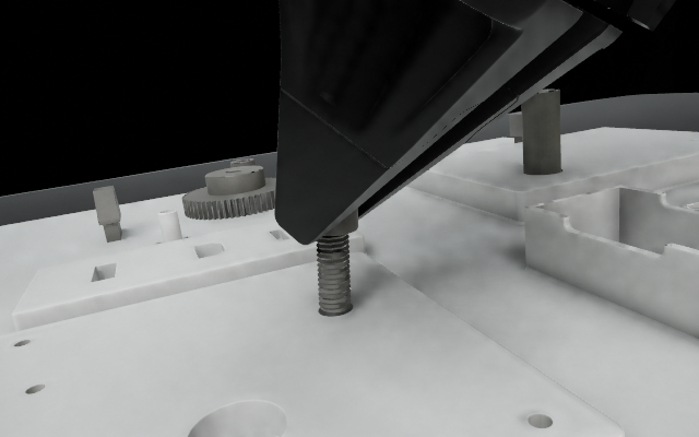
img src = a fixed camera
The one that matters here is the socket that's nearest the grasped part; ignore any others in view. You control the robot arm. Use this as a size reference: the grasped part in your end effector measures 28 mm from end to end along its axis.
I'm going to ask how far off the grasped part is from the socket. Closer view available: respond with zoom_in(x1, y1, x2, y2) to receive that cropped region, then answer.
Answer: zoom_in(250, 190, 420, 360)
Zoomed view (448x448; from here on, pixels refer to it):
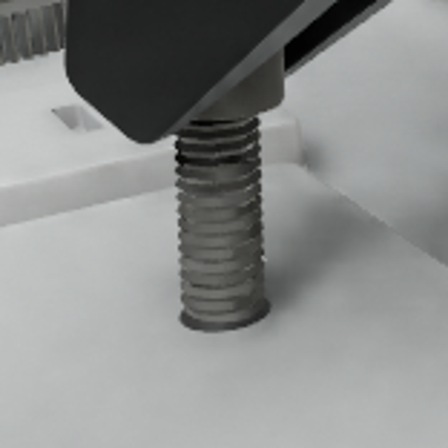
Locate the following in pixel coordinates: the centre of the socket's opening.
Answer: [225, 310]
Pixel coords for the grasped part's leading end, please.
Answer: [223, 304]
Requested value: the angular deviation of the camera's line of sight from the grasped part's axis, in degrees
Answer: 67
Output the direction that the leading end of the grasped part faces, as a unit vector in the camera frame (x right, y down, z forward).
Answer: [0.03, 0.97, 0.25]
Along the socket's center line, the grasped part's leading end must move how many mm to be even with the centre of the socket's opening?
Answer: 1.5 mm
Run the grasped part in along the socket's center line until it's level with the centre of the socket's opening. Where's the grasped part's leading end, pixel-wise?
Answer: [224, 319]
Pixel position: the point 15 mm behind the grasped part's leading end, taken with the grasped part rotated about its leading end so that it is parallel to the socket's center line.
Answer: [203, 157]
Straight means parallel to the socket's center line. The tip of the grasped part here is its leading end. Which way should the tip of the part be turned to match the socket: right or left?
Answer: Right
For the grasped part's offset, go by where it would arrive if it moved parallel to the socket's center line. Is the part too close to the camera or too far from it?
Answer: Too close
